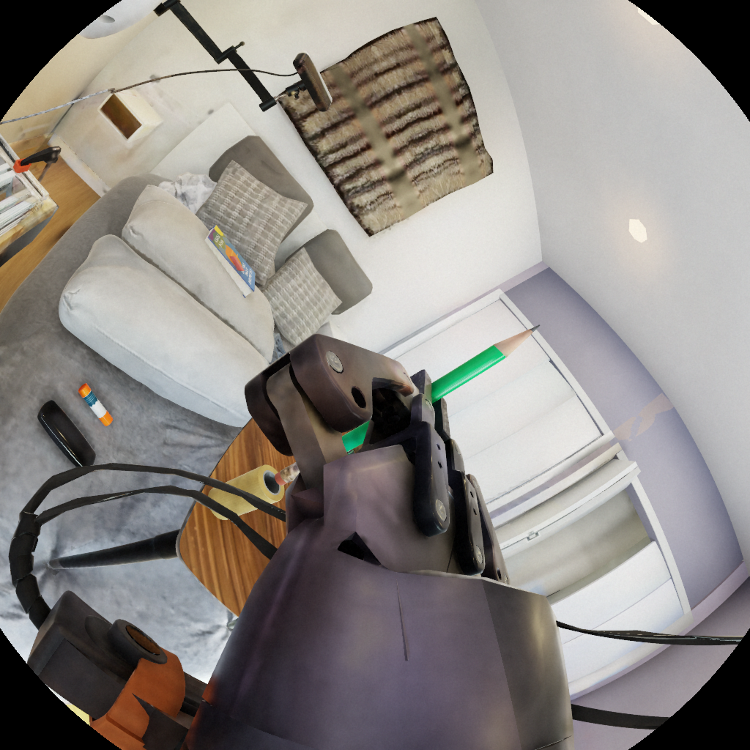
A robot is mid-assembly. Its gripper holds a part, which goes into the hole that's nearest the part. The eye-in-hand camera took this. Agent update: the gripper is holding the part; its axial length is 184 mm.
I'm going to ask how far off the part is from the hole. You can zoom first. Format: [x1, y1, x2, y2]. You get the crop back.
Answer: [230, 420, 330, 520]
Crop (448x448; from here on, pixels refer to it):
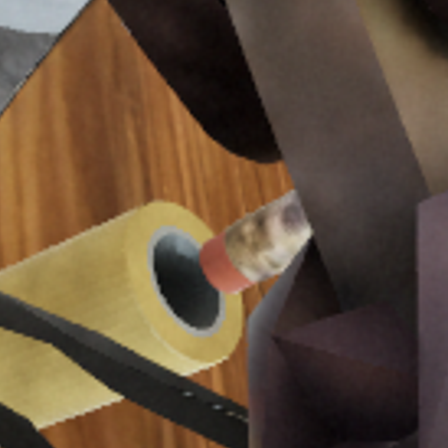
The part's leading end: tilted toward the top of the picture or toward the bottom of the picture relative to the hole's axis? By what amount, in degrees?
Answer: Down, 4 deg
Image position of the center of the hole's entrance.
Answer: (186, 281)
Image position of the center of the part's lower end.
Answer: (217, 269)
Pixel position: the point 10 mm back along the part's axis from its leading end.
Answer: (263, 243)
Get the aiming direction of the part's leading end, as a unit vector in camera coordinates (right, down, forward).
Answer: [-0.82, 0.53, 0.23]
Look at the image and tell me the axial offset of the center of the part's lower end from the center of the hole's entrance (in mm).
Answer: 6.1 mm
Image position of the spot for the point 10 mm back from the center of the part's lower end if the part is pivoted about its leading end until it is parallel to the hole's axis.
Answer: (268, 247)
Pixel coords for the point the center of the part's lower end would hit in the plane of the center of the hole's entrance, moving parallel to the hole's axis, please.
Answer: (187, 281)
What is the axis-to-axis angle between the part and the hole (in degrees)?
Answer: 5 deg
